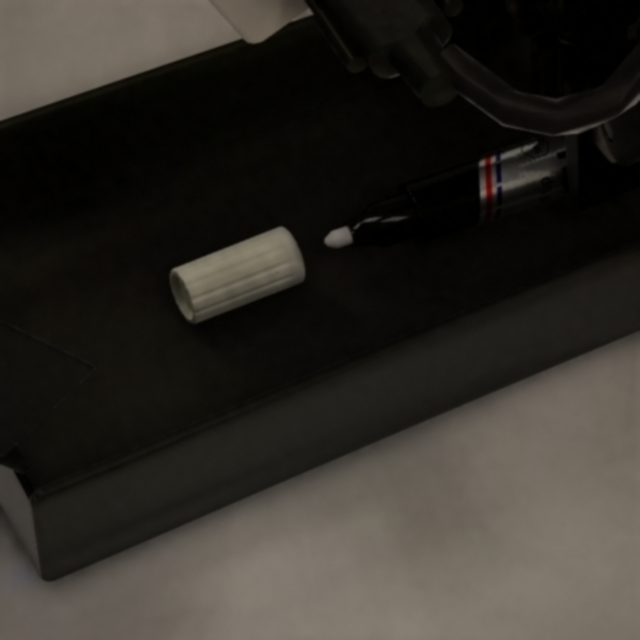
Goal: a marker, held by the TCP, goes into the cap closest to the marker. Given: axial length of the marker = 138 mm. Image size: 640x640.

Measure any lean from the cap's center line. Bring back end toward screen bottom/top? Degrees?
Toward screen top, 2.6°
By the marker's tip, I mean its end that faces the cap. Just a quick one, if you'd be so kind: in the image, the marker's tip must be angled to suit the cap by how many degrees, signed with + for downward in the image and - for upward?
+2.6°
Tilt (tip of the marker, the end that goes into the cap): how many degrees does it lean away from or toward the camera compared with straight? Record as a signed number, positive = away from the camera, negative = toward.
6.3°
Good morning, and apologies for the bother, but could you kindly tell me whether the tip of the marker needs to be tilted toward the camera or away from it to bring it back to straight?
Toward
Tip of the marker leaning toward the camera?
No
